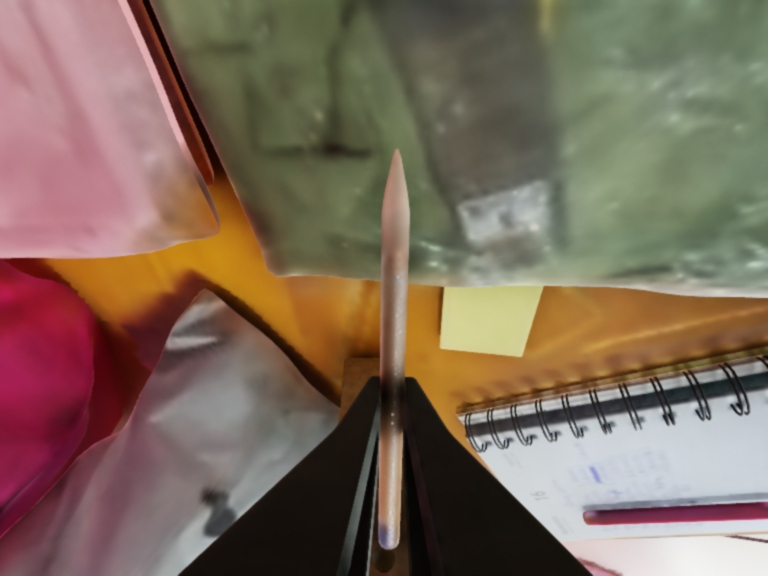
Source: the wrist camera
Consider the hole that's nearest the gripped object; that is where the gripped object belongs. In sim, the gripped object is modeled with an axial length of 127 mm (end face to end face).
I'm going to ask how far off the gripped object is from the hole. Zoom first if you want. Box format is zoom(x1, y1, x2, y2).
zoom(340, 426, 490, 576)
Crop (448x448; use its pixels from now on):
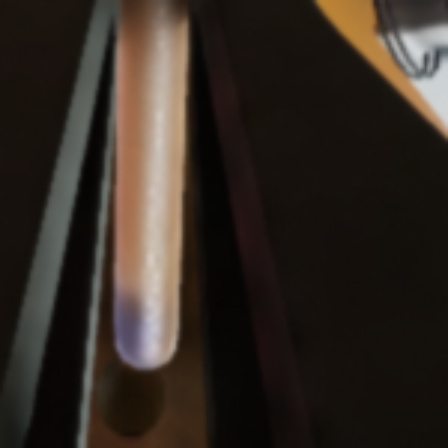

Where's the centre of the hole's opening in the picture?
(130, 394)

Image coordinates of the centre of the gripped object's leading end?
(145, 348)

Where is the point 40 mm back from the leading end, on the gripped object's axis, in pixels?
(151, 58)

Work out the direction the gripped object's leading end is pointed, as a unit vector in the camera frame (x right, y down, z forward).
[-0.01, 0.96, 0.29]

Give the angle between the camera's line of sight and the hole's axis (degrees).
15°

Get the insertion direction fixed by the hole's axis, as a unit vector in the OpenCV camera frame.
[0.01, 0.77, 0.63]

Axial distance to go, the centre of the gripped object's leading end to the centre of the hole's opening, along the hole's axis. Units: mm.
Unclear from nearly end-on: probably 0 to 14 mm. A look from the side would help.

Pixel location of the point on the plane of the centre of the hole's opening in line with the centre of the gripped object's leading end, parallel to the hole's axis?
(145, 359)

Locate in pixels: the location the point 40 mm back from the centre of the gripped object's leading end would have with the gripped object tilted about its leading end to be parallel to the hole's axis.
(146, 199)

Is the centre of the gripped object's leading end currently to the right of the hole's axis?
Yes

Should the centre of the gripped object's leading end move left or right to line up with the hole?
Left

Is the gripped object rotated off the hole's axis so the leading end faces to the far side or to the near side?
Near side

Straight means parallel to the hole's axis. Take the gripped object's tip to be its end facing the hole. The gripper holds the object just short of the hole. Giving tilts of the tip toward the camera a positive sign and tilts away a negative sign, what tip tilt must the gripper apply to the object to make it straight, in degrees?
-22°

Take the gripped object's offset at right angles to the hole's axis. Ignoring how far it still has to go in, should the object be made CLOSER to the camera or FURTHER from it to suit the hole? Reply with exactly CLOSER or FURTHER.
CLOSER

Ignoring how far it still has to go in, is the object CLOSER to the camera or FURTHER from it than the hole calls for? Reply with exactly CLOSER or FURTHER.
FURTHER

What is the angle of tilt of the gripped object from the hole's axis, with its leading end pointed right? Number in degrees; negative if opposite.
-1
